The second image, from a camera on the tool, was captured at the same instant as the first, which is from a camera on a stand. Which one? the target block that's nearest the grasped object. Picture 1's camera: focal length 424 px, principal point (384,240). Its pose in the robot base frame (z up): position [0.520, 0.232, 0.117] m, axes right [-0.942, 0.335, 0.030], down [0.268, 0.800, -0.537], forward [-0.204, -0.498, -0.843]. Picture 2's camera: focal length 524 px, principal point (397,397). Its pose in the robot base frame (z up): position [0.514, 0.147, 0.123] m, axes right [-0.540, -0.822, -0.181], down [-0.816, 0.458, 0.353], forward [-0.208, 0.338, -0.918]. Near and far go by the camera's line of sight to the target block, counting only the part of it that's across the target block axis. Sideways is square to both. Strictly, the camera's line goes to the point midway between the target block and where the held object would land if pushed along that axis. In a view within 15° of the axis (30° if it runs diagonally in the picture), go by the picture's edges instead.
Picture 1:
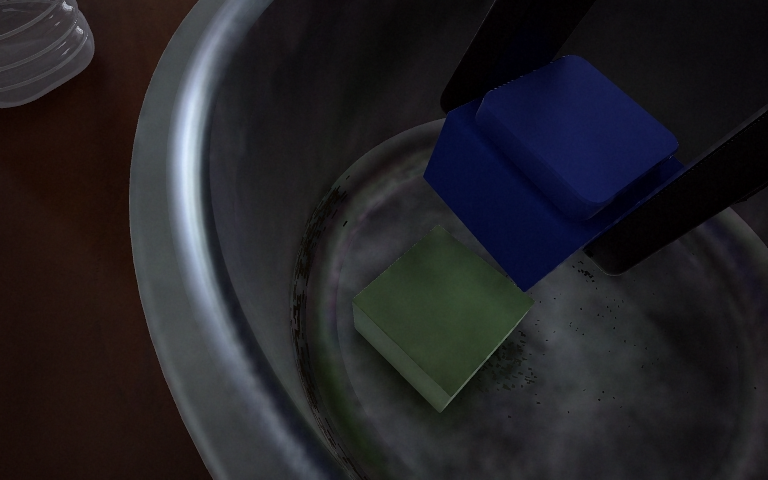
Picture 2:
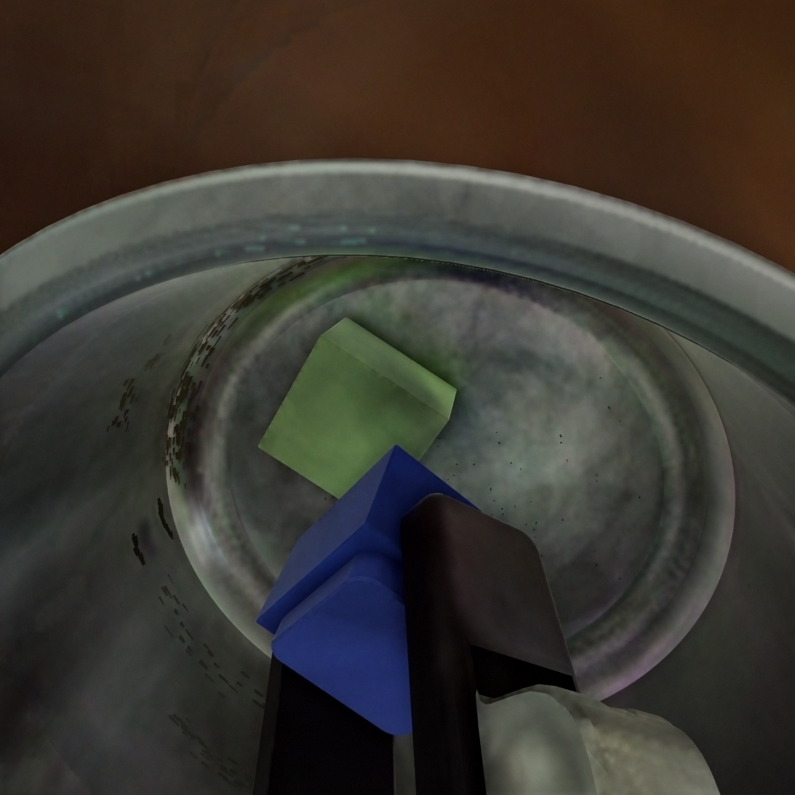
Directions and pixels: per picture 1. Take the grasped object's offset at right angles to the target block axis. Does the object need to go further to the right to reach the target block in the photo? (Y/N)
N
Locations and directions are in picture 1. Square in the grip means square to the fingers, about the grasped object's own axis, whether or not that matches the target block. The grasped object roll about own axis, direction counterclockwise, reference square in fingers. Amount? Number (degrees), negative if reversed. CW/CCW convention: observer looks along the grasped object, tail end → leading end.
-1
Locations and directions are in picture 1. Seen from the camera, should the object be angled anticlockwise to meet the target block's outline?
Yes
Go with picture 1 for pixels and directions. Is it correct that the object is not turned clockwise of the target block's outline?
No
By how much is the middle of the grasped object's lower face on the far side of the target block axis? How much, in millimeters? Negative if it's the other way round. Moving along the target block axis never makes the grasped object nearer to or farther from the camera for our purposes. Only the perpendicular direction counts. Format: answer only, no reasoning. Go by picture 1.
19.4
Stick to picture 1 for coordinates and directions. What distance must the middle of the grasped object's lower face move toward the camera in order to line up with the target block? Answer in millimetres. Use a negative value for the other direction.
19.4
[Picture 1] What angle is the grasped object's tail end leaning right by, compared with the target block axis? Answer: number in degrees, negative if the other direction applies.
8
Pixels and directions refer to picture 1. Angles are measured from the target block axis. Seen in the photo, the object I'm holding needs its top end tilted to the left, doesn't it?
Yes
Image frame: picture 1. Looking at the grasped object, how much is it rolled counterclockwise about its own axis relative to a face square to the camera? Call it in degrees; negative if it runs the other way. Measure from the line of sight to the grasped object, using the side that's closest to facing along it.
-15
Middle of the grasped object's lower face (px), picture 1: (521,198)
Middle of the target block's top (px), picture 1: (444,300)
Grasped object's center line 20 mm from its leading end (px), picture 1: (571,135)
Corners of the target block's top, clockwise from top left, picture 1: (350,298), (438,222), (537,301), (451,398)
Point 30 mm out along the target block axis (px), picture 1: (469,230)
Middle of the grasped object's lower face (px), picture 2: (411,546)
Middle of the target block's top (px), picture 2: (348,434)
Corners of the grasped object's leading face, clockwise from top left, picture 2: (298,538), (396,442), (539,554), (424,629)
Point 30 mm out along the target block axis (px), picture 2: (299,510)
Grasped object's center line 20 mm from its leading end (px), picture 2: (385,642)
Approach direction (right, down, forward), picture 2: [0.18, -0.35, 0.92]
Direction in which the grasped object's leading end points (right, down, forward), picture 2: [0.22, -0.48, 0.85]
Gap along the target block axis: 21.4 mm
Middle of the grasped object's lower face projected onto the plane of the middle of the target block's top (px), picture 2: (427,486)
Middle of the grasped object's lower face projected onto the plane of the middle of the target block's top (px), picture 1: (496,250)
